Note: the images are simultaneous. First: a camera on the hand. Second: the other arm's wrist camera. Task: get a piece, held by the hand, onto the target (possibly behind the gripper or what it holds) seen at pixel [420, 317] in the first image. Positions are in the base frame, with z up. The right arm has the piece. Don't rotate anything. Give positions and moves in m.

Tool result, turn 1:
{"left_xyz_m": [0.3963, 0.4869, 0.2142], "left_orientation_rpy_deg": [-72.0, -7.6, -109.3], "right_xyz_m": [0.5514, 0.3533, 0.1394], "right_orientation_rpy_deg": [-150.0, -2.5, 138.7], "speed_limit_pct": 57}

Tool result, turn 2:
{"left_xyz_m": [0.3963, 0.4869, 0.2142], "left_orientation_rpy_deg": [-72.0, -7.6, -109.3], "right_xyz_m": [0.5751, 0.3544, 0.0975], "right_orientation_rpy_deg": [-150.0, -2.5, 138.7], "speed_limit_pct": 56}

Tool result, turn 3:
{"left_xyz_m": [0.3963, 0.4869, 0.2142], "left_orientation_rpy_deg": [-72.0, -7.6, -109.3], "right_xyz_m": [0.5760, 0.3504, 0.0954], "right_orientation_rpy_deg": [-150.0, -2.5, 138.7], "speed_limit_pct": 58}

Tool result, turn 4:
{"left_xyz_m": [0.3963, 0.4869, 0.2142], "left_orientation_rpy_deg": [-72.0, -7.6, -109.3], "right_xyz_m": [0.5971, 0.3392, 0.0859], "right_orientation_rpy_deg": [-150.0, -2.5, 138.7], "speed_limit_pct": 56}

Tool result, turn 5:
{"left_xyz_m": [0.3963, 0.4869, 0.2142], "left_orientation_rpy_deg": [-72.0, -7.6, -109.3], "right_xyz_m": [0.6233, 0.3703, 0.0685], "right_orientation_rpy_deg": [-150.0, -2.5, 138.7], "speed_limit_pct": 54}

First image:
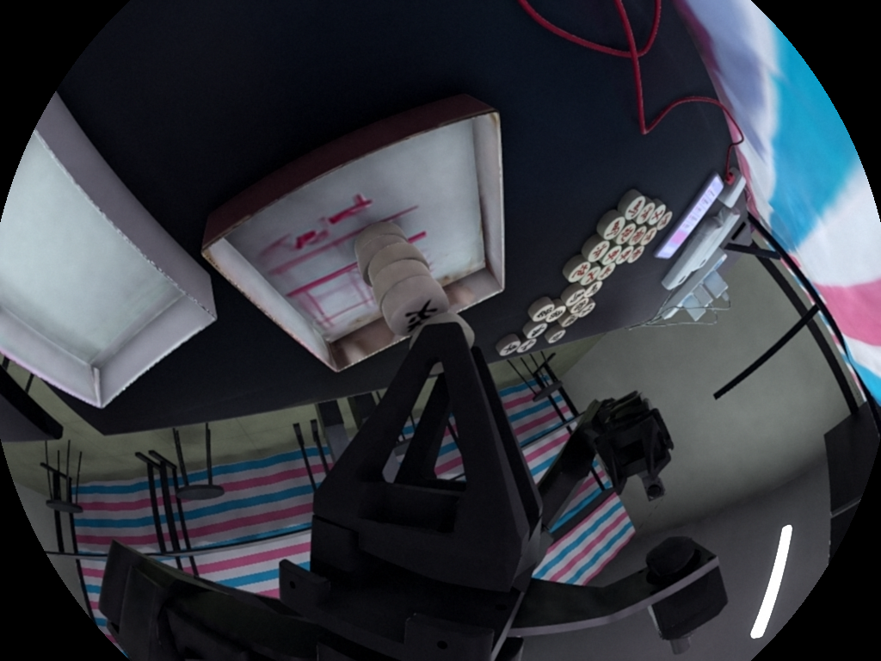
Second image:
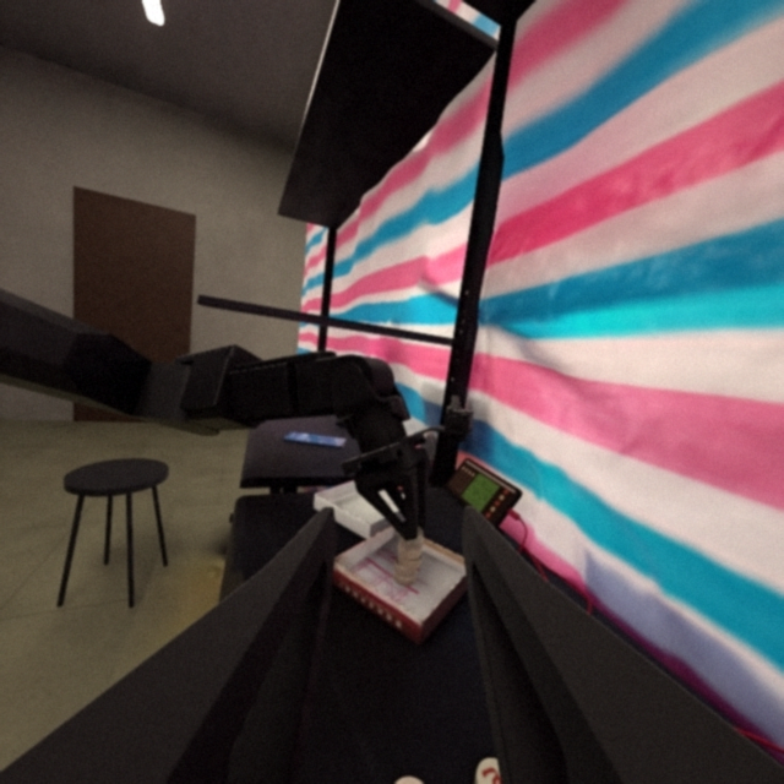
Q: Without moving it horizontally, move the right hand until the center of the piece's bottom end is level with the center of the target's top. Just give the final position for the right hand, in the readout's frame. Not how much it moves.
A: [0.6233, 0.3703, 0.0636]

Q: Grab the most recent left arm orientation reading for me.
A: [-72.0, -7.6, -109.3]

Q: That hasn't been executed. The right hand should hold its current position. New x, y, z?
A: [0.6233, 0.3703, 0.0685]
